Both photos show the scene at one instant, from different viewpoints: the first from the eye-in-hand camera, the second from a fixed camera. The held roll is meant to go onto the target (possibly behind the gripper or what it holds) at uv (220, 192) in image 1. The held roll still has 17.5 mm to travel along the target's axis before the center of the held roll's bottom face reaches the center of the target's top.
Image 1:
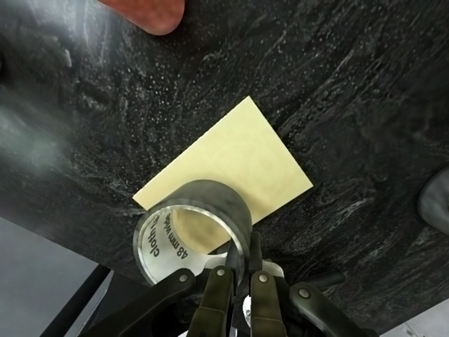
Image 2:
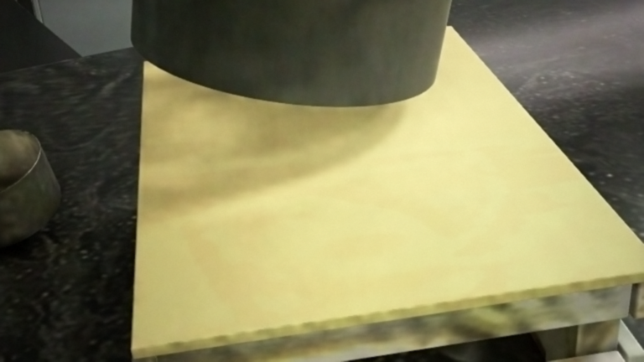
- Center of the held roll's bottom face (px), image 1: (207, 222)
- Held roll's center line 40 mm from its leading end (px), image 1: (192, 249)
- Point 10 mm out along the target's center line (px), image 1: (220, 197)
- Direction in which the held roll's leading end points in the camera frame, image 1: [0.18, -0.20, 0.96]
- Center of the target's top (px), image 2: (339, 137)
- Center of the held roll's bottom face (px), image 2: (285, 50)
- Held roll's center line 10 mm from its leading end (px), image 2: (289, 17)
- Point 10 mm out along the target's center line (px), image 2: (336, 105)
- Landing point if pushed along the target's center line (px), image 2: (290, 105)
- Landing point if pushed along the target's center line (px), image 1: (209, 211)

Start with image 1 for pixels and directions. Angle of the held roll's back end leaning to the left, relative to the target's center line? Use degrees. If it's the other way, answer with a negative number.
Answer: +10.6

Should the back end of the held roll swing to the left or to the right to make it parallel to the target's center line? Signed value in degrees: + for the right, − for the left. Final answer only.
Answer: +10.6

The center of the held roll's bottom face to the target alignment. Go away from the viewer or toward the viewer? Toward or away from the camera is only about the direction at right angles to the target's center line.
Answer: Toward

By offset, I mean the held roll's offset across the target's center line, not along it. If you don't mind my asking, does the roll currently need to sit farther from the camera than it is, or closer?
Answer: closer

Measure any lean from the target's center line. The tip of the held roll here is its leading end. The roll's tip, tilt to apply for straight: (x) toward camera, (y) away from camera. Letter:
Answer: x

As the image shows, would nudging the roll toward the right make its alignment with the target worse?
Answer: No

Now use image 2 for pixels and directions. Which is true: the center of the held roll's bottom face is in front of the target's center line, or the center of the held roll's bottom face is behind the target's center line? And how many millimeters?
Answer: Behind, 24.0 mm
